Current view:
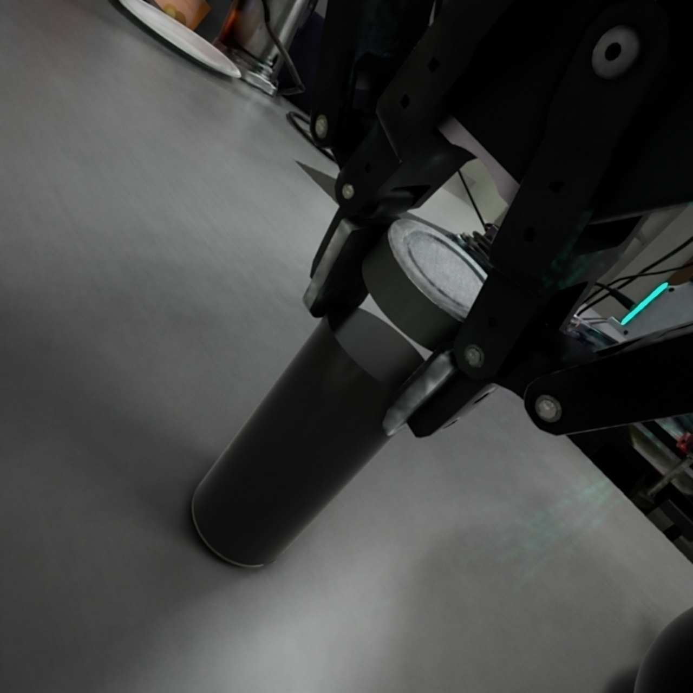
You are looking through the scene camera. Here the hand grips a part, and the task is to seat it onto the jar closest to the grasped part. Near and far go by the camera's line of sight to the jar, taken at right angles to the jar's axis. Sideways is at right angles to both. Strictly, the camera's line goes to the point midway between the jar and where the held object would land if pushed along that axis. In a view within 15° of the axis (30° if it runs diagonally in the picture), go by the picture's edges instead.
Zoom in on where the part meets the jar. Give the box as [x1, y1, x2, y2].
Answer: [280, 190, 520, 430]
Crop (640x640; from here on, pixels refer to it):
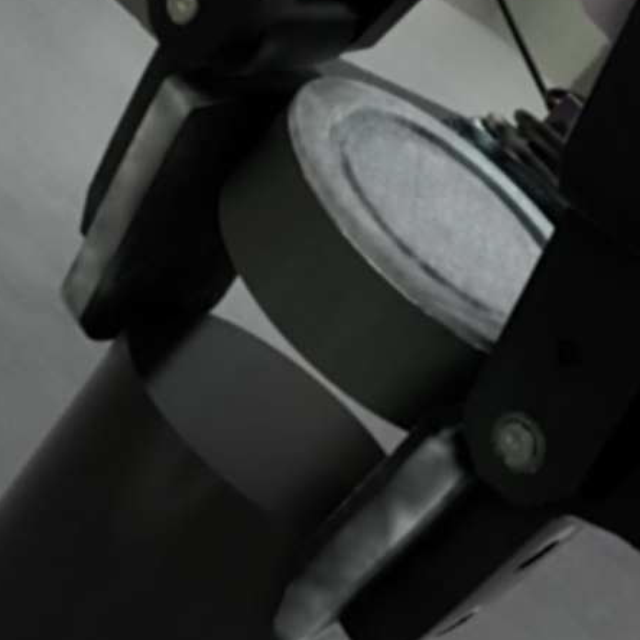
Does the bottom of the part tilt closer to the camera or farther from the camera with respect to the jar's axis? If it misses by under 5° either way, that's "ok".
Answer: farther
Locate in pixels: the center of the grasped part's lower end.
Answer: [375, 298]
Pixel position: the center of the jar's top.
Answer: [276, 422]
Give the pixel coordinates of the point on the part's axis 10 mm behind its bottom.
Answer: [436, 233]
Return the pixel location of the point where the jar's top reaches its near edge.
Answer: [227, 481]
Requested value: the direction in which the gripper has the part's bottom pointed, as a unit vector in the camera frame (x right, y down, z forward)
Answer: [-0.54, 0.62, 0.57]
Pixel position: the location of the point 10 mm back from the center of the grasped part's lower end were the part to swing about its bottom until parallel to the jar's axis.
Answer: [435, 226]
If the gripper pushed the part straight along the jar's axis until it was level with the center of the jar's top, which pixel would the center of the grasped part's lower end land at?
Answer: [275, 418]
